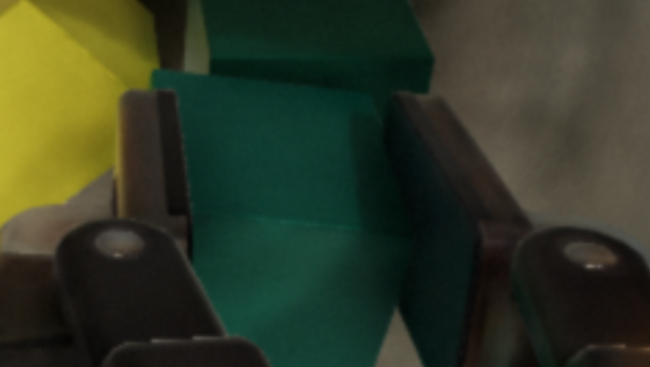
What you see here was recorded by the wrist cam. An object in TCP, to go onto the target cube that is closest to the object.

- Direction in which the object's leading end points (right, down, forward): [0.02, -0.52, 0.85]
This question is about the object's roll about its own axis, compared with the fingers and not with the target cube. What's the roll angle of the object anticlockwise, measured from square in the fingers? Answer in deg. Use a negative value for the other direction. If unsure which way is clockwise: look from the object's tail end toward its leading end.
-5
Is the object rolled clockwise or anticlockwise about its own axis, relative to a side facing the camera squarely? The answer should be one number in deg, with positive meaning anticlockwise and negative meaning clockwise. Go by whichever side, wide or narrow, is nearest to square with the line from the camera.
-20
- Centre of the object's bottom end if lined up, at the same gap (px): (312, 150)
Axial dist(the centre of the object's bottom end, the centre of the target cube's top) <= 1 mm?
Yes
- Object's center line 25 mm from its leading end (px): (263, 294)
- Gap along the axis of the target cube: 0.06 cm
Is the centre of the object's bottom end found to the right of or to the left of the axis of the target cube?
Left
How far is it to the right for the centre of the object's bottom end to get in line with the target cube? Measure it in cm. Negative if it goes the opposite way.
1.02
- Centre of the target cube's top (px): (312, 147)
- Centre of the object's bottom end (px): (238, 167)
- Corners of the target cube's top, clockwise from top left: (210, 55), (438, 56), (405, 231), (196, 230)
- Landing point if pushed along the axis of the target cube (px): (238, 164)
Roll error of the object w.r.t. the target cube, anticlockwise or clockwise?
Clockwise
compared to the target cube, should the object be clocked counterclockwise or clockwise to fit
counterclockwise
